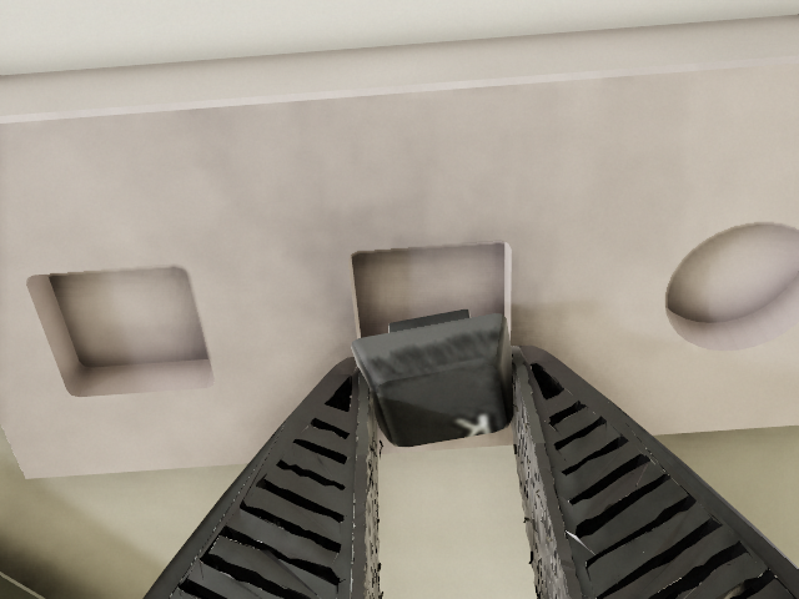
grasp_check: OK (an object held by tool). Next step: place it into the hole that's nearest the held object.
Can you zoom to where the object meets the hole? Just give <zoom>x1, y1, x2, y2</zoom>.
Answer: <zoom>300, 170, 570, 440</zoom>
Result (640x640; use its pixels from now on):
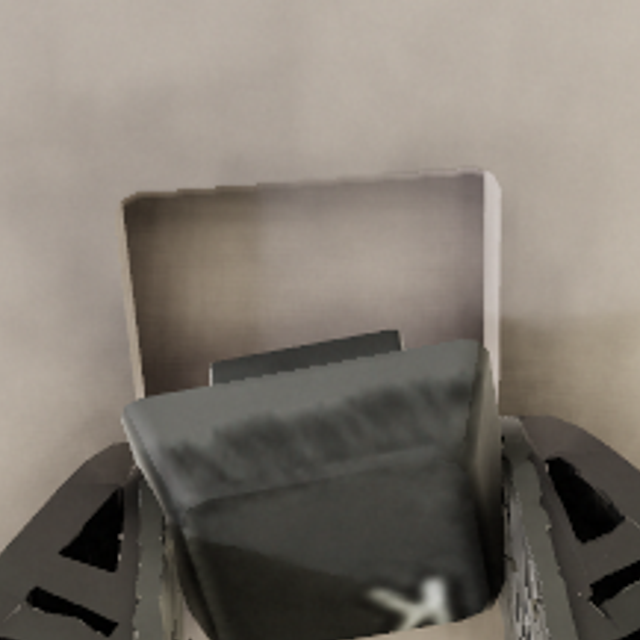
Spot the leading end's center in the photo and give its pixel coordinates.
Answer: (319, 409)
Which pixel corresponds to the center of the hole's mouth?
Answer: (314, 336)
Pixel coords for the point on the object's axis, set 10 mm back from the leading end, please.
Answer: (338, 559)
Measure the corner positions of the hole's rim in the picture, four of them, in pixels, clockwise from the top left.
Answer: (111, 194), (500, 166), (498, 465), (147, 490)
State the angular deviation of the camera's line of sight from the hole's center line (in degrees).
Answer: 37
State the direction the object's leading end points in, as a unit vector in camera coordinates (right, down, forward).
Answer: [-0.07, -0.70, 0.71]
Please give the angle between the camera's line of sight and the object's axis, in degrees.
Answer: 48
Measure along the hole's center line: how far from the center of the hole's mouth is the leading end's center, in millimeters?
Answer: 4 mm
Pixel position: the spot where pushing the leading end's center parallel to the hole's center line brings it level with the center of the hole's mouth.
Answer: (315, 366)
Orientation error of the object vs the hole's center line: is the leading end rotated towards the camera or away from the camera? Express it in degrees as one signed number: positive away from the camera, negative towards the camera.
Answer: -9
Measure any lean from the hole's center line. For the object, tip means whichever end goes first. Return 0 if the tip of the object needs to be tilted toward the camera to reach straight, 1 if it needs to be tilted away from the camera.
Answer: 1
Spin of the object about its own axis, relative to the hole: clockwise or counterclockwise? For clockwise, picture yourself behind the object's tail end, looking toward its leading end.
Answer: counterclockwise
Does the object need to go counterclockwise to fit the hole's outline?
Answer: No
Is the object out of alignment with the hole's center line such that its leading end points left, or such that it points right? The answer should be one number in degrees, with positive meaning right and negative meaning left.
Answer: -1
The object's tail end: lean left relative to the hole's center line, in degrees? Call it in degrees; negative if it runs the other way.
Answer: -1
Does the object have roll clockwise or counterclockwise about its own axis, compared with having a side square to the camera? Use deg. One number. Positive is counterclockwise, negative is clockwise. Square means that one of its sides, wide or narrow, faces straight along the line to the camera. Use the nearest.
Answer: 5
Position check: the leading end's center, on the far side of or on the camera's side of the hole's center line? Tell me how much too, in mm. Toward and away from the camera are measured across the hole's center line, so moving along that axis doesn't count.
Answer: 2 mm to the far side
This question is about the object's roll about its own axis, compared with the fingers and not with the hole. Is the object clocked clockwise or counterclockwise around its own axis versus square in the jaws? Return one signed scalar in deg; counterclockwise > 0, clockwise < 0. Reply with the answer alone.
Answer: 8
